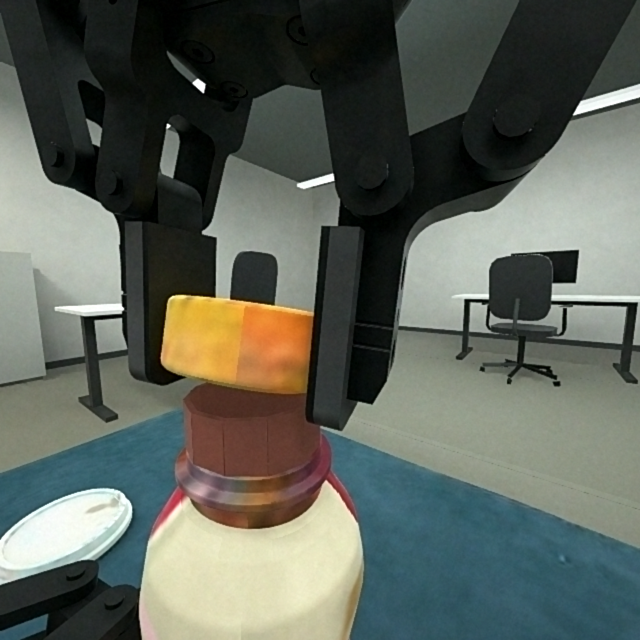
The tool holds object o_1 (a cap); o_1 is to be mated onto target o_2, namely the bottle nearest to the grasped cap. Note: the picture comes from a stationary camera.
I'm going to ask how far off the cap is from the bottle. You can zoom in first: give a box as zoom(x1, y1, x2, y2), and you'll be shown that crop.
zoom(90, 290, 340, 540)
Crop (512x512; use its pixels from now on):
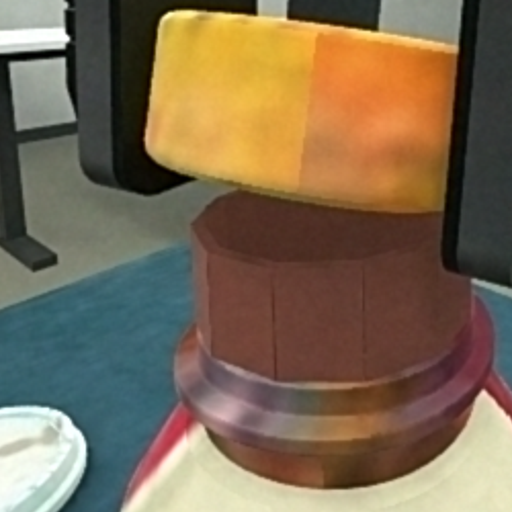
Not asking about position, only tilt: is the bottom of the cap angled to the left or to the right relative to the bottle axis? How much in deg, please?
9° left
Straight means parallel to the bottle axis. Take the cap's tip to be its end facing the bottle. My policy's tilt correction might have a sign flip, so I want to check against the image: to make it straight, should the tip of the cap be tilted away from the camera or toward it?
The tip should be tilted away from the camera.
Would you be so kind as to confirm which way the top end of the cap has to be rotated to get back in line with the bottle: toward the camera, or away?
Toward
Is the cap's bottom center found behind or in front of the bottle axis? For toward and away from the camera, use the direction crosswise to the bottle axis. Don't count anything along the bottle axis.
in front
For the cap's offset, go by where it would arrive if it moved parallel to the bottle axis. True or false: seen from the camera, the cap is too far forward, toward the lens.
True
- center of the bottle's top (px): [338, 205]
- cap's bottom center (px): [330, 172]
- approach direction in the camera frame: [0.01, 0.99, 0.12]
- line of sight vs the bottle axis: 70°
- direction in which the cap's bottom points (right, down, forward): [-0.13, 0.99, 0.00]
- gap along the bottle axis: 5.2 mm
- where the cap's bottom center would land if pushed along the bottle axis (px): [332, 214]
